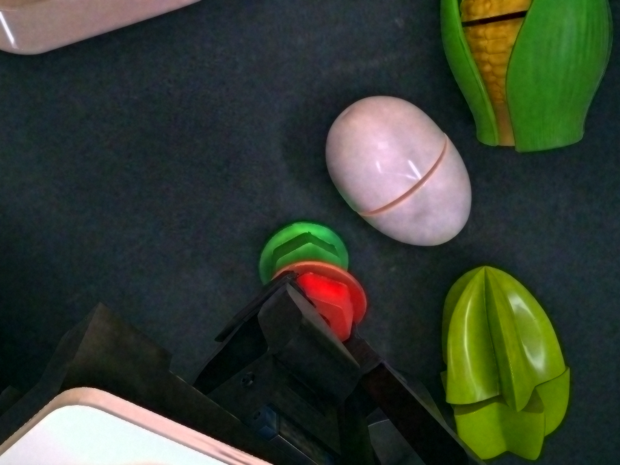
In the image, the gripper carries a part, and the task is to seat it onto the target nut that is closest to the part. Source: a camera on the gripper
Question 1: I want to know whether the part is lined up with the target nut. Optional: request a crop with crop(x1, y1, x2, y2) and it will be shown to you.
crop(220, 210, 380, 370)
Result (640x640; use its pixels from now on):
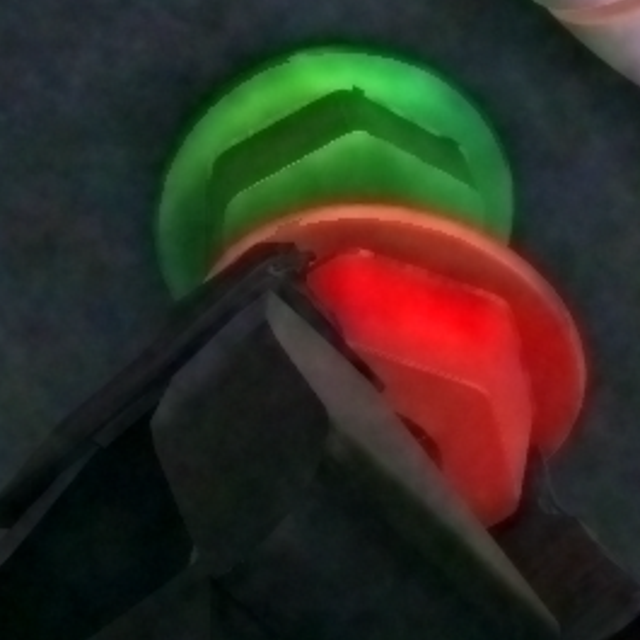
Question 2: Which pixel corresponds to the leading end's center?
(387, 351)
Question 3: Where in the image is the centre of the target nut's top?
(353, 271)
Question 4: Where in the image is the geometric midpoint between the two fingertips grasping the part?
(369, 379)
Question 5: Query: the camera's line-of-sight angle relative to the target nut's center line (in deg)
26.5°
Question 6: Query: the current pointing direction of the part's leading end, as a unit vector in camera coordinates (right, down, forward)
[0.16, -0.60, 0.78]
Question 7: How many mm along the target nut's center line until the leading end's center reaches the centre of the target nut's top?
10.6 mm
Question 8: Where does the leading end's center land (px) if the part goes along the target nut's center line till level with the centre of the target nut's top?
(368, 298)
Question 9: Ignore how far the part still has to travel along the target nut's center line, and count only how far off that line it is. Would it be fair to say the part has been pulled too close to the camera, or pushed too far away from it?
pushed
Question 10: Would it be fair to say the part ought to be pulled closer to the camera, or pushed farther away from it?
pulled
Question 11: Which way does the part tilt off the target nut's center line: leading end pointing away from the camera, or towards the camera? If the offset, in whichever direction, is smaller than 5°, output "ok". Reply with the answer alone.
Towards
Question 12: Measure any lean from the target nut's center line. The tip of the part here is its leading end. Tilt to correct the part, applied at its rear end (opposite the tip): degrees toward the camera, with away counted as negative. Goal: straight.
11.1°
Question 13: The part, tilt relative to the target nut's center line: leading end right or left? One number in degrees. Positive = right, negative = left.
21.6
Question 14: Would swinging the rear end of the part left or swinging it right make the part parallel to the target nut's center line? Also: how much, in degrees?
Right, 21.6°
